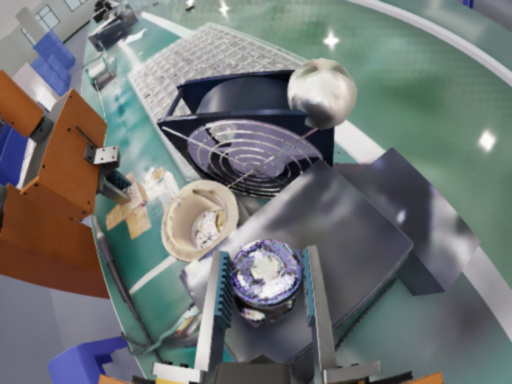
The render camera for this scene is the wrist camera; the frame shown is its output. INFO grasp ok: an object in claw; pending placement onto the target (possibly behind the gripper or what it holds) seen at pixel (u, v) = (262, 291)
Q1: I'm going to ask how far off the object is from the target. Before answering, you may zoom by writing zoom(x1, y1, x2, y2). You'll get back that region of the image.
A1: zoom(180, 200, 320, 340)
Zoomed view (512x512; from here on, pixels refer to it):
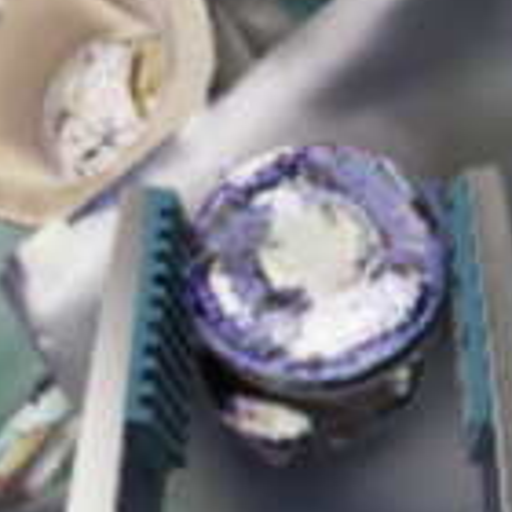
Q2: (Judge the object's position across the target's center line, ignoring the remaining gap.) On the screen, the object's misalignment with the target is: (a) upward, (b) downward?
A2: (a) upward
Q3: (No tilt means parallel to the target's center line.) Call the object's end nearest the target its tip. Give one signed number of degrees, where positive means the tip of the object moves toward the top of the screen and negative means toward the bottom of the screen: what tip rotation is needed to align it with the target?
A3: 15
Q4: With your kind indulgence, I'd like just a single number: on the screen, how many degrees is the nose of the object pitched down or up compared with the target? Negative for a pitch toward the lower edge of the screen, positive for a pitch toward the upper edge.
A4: -15°
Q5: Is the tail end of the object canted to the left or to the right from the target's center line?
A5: right
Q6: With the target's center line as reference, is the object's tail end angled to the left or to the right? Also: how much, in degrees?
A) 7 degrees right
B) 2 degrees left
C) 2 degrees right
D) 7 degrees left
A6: A
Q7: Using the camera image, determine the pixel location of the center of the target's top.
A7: [301, 335]
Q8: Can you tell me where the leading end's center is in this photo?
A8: [318, 274]
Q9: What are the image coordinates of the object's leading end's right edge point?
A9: [449, 273]
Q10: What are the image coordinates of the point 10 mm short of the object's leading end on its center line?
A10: [314, 253]
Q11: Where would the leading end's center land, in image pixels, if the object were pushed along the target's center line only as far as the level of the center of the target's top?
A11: [326, 279]
